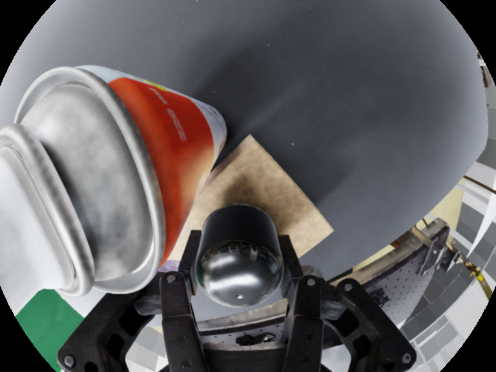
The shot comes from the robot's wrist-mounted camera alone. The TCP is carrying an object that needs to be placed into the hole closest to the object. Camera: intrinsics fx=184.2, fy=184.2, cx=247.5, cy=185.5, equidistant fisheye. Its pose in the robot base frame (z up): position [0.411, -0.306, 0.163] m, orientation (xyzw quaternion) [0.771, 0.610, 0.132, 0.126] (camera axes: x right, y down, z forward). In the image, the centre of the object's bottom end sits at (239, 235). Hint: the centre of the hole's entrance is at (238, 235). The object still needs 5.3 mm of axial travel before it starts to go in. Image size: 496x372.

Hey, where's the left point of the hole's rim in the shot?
(202, 235)

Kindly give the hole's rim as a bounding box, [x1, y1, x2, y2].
[202, 203, 274, 261]

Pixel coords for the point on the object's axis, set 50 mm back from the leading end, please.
(239, 292)

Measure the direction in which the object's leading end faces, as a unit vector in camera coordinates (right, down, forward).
[-0.04, -0.38, 0.92]

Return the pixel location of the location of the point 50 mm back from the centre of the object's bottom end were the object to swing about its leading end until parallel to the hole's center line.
(240, 291)

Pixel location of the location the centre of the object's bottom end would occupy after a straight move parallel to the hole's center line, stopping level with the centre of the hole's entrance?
(239, 231)

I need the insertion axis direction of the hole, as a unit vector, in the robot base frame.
[0.00, 0.00, -1.00]

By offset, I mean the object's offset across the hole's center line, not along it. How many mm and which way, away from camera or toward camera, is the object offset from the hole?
3.9 mm toward the camera.

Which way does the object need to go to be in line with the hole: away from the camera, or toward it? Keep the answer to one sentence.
It needs to go away from the camera.

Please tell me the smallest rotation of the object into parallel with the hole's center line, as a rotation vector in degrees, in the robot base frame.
[-1, -1, 0]

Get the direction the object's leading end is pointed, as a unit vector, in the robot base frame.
[-0.02, 0.02, -1.00]

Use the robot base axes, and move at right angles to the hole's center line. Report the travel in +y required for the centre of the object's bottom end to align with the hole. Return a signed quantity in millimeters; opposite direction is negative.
-1.7

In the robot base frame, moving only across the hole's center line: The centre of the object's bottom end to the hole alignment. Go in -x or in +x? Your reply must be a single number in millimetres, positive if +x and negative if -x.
3.6

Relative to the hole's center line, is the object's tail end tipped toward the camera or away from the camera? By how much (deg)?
away, 1°

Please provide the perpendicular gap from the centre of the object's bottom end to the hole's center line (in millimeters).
4.0 mm
